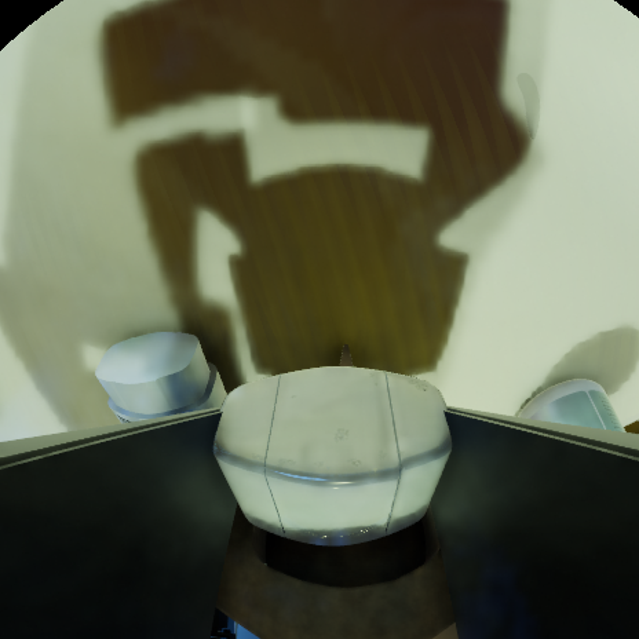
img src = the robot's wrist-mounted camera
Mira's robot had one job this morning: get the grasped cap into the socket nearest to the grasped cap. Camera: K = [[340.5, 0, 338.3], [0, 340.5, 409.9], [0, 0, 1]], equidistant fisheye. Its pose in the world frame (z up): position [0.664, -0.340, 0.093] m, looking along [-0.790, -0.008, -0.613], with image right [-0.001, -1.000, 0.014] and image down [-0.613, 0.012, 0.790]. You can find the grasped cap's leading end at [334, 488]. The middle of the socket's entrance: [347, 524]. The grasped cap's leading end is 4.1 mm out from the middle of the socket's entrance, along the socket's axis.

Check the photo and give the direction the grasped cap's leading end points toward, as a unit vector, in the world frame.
[-0.99, -0.01, 0.11]

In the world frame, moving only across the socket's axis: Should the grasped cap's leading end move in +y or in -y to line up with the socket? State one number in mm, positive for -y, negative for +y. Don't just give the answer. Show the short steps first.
Move right ≈ 3.2 mm, along [0.00, -1.00, 0.03]
Move away from the camera ≈ -8.0 mm, along [0.00, -0.03, -1.00]
y: 3.2 × -1.0 + -8.0 × -0.03 = -3.0 mm
Answer: +3.0

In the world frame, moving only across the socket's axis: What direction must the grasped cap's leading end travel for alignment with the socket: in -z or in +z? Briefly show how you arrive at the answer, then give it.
Move right ≈ 3.2 mm, along [0.00, -1.00, 0.03]
Move away from the camera ≈ -8.0 mm, along [0.00, -0.03, -1.00]
z: 3.2 × 0.03 + -8.0 × -1.0 = 8.1 mm
Answer: +z

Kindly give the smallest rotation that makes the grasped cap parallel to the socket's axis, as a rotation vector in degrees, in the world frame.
[0, -6, -1]

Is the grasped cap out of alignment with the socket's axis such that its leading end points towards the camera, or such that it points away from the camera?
Towards

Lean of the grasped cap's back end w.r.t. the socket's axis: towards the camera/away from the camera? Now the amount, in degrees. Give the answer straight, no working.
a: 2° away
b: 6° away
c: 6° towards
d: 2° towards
b

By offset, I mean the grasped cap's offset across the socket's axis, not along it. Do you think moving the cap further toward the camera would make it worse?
No

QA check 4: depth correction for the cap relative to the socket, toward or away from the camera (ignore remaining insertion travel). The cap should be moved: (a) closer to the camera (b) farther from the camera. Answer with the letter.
a

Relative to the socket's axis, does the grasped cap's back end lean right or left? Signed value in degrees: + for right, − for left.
-1

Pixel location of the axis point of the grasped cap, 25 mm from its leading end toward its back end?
[331, 418]

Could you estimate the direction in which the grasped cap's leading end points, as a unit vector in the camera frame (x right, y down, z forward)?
[0.01, 0.70, 0.72]

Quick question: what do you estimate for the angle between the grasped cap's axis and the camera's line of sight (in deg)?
31°

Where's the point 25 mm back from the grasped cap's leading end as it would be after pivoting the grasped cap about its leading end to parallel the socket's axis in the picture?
[333, 430]

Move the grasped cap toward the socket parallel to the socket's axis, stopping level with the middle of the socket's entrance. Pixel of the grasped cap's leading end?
[334, 494]
